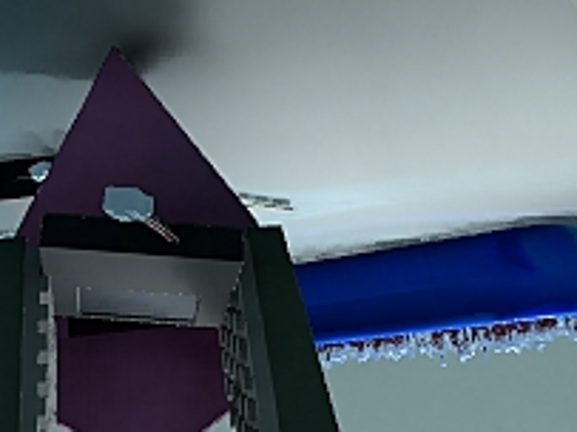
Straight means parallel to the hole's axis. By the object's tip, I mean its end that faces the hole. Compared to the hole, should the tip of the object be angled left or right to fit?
Right.

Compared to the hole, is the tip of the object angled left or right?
Left.

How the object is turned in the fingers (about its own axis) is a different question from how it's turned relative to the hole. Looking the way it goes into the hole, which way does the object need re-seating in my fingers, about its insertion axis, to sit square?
Counterclockwise

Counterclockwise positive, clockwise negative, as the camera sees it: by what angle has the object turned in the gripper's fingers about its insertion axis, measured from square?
-7°

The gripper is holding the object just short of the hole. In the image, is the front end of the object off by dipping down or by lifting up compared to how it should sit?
down

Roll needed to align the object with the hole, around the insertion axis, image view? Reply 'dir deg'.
ccw 10

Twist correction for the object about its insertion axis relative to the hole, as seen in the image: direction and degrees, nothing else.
counterclockwise 10°
